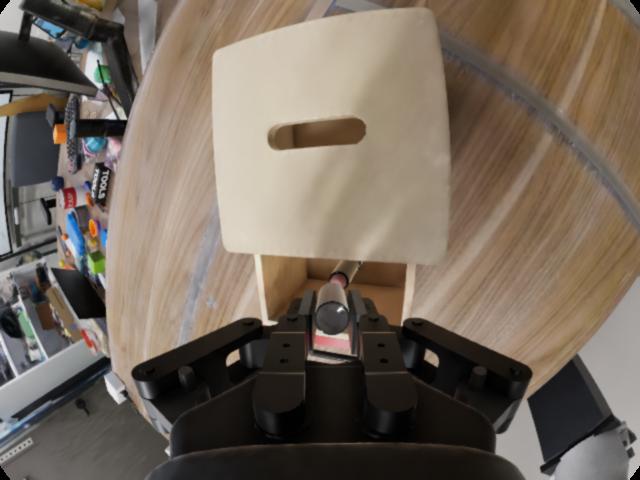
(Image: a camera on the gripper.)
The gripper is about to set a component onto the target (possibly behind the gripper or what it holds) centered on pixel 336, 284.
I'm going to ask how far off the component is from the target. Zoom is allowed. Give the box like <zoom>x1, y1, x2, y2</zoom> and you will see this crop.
<zoom>290, 250, 390, 350</zoom>
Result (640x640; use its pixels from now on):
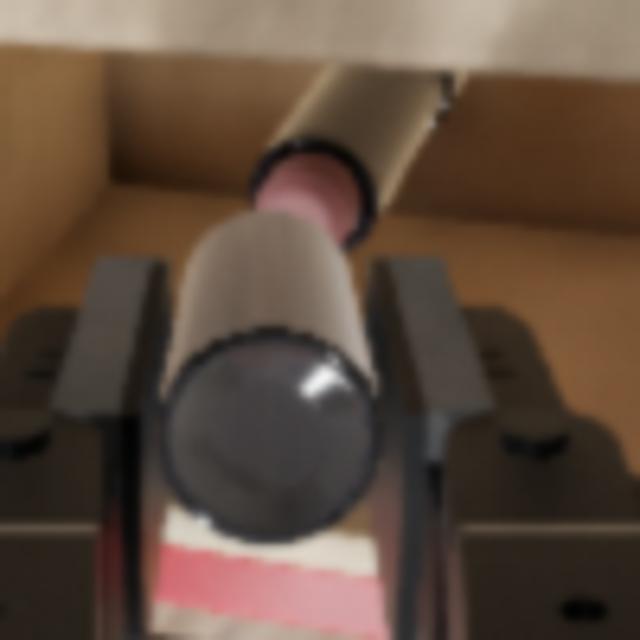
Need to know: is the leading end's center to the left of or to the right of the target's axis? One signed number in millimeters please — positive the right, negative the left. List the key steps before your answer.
Leading end at [267, 292], target at [296, 223]
Gap along the axis ≈ 12.5 mm
Pushed straight on, it lands at [298, 245]
Its miss has a component of 2.5 px to the right
Scale that way ≈ 8.37 px/mm
Offset = 2.5 / 8.37 = 0.3 mm
So: 0.3
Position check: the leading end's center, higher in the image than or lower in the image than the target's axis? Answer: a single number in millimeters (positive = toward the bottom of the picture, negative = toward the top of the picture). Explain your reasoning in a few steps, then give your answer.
Leading end at [267, 292], target at [296, 223]
Gap along the axis ≈ 12.5 mm
Pushed straight on, it lands at [298, 245]
Its miss has a component of 22.3 px toward the bottom of the picture
Scale that way ≈ 7.75 px/mm
Offset = 22.3 / 7.75 = 2.9 mm
So: 2.9
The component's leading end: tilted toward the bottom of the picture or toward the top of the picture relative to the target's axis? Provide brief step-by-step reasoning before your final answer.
Leading end at [267, 292]
50 mm back along its center line: [270, 419]
If it were straight, that would be at [95, 542]
The difference has a component of 129.6 px toward the top of the picture
At about 9.81 px/mm, that's 129.6 / 9.81 = 13.2 mm
Its tail end leans asin(13.2 / 50) = 15° that way, so its leading end points toward the bottom of the picture
So: Down
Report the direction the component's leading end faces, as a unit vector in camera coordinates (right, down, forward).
[0.04, 0.00, 1.00]
